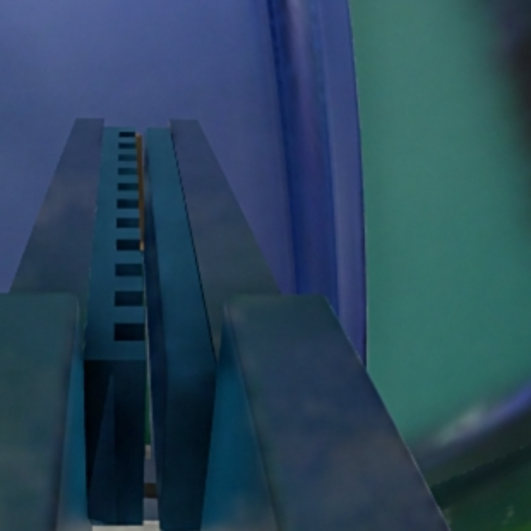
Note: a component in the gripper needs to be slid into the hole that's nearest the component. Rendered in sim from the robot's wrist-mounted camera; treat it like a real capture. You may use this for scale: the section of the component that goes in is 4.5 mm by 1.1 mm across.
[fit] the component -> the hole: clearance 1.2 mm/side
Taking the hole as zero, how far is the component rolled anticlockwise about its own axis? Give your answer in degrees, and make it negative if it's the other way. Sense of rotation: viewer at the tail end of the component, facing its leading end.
-9
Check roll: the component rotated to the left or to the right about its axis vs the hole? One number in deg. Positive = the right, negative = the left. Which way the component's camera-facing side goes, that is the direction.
-9
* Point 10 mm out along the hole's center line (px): (143, 442)
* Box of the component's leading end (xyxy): [124, 452, 150, 459]
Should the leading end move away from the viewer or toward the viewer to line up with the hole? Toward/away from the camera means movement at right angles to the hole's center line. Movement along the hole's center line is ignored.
Toward
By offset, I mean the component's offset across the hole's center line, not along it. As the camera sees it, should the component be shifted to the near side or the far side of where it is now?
the near side
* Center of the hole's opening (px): (143, 490)
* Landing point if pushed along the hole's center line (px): (137, 459)
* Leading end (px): (137, 456)
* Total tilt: 2°
